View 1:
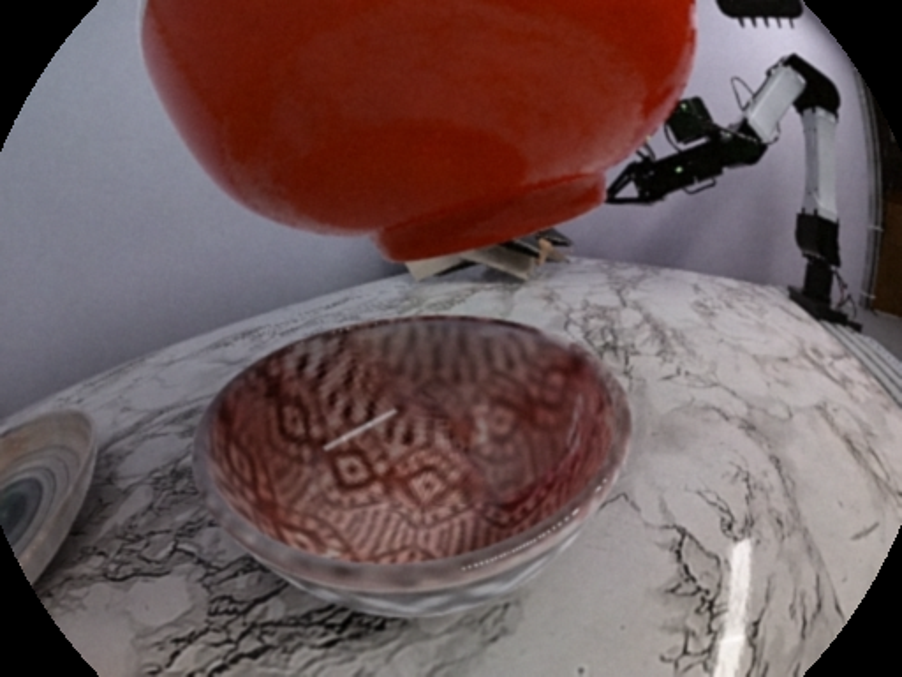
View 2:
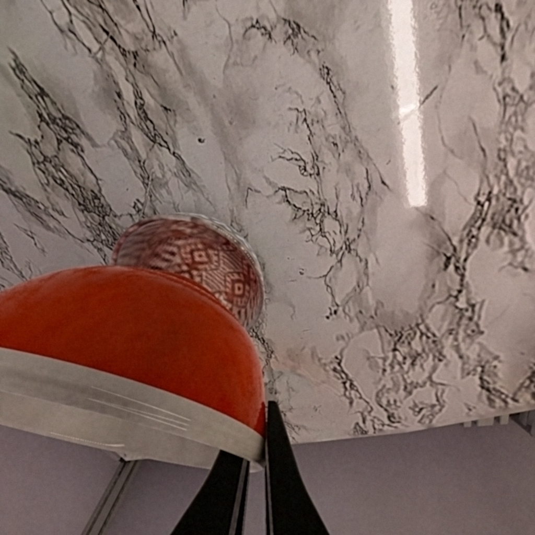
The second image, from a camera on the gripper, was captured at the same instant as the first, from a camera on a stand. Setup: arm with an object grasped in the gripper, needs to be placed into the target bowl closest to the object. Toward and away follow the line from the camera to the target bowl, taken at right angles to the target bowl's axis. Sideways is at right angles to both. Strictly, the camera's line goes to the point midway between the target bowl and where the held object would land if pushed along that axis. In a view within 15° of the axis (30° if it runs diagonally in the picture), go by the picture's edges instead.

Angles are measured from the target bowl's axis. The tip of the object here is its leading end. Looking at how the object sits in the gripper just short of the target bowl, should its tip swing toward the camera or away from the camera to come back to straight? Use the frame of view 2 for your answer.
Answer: Its tip should swing 15° away from the camera.
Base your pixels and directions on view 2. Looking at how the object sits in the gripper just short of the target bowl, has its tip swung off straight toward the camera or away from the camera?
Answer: Its tip has swung 15° toward the camera.
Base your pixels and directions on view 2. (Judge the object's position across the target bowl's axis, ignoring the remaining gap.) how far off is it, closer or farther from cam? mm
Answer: closer, 24.7 mm
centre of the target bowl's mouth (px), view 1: (403, 377)
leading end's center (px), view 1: (492, 220)
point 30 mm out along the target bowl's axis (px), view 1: (392, 268)
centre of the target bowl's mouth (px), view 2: (187, 292)
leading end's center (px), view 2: (177, 304)
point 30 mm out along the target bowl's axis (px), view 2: (167, 317)
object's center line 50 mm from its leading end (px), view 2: (121, 405)
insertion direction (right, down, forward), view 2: [0.08, -0.45, 0.89]
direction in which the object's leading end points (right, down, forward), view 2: [0.13, -0.68, 0.72]
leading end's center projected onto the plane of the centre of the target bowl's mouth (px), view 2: (202, 270)
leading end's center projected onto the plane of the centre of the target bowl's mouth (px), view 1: (494, 378)
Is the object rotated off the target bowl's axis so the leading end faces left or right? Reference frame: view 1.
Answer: right
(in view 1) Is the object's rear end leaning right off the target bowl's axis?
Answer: no
